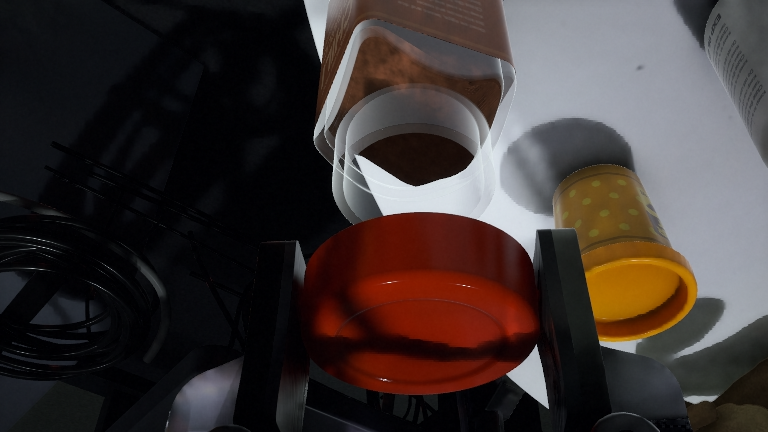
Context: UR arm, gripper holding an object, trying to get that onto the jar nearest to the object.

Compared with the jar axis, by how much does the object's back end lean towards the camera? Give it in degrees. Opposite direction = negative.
-6.5

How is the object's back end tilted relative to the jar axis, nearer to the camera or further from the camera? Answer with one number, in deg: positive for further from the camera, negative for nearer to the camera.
6.5

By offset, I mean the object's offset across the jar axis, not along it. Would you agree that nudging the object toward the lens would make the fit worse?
Yes

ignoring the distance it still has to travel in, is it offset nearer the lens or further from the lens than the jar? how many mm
nearer the lens, 8 mm
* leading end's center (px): [418, 281]
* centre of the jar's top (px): [413, 188]
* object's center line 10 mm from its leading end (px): [420, 326]
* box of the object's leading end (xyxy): [304, 210, 533, 338]
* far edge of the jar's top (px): [415, 244]
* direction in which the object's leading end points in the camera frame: [0.00, -0.79, 0.62]
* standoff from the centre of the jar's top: 35 mm
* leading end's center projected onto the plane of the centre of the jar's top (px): [414, 162]
